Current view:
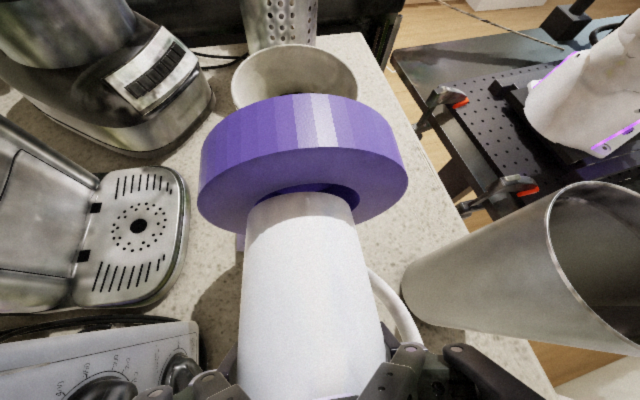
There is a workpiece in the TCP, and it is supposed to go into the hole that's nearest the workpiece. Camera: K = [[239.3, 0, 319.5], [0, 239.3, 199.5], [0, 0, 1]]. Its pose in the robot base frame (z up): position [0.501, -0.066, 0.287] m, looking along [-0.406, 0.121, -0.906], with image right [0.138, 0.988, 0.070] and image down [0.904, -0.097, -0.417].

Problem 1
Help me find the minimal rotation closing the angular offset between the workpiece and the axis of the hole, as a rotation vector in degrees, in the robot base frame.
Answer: [0, 0, 1]
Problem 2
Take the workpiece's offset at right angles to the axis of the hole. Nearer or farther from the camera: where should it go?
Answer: farther
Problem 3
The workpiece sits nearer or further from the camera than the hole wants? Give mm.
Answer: Nearer, 7 mm.
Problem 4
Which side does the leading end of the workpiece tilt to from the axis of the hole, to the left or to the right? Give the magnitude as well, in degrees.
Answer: right, 1°
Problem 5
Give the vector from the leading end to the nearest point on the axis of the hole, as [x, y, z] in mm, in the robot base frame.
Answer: [0.0, 6.4, -6.7]
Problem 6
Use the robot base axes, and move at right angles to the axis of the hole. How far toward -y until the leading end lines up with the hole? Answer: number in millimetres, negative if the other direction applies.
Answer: -6
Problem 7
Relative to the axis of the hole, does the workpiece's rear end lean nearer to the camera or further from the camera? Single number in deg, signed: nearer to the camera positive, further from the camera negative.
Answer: 0
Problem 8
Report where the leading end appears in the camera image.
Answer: (299, 212)
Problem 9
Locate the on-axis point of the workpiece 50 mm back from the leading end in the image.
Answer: (306, 284)
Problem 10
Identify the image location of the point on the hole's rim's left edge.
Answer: (254, 215)
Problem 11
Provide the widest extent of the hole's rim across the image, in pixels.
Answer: 108 px
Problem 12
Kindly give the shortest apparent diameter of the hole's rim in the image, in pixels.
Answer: 42 px
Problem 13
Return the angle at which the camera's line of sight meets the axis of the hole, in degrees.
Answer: 68°
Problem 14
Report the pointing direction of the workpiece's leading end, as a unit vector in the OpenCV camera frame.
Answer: [-0.12, -0.91, 0.41]
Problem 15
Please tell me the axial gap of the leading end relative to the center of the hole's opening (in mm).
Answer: 5 mm
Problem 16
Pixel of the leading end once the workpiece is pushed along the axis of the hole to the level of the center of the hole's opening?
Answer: (299, 206)
